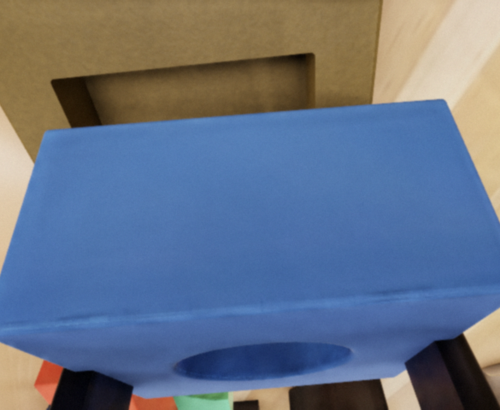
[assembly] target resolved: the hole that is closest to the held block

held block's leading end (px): [257, 214]
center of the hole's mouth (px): [206, 173]
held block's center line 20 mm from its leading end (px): [262, 286]
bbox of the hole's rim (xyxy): [48, 52, 315, 256]
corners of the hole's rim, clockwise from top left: [48, 79], [315, 52], [315, 238], [131, 256]
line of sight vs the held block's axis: 59 degrees
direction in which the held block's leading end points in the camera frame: [-0.08, -0.85, 0.53]
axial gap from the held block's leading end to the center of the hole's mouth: 34 mm
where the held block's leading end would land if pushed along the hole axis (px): [253, 146]
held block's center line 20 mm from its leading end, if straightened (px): [260, 274]

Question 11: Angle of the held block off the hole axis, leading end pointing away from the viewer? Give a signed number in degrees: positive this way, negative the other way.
-17

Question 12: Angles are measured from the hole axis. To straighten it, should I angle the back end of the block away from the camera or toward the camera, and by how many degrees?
Toward the camera, 17 degrees

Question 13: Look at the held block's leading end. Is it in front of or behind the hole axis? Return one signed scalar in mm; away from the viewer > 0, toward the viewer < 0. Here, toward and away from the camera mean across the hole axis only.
-12

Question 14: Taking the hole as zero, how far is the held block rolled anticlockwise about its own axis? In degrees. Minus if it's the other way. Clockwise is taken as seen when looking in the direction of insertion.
-2

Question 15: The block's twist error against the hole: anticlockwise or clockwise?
The twist error is clockwise.

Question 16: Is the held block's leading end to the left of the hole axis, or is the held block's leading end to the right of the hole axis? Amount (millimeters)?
16 mm right

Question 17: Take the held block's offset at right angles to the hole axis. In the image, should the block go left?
Yes

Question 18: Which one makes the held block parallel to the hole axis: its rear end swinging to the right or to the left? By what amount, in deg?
3 degrees left

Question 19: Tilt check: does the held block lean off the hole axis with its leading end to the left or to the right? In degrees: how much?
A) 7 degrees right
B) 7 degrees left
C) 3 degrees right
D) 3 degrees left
D
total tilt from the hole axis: 17 degrees
